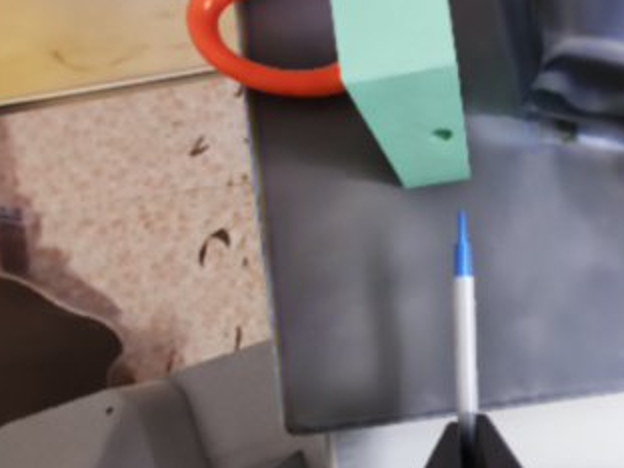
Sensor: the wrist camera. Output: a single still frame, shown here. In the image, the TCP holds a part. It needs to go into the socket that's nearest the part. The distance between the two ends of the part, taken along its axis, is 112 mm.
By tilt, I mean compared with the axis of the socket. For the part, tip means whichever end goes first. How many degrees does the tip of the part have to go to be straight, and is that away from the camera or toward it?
4°, away from the camera
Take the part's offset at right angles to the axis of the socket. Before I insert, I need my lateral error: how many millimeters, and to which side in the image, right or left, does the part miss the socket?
3.0 mm, right
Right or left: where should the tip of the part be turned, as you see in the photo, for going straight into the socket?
left
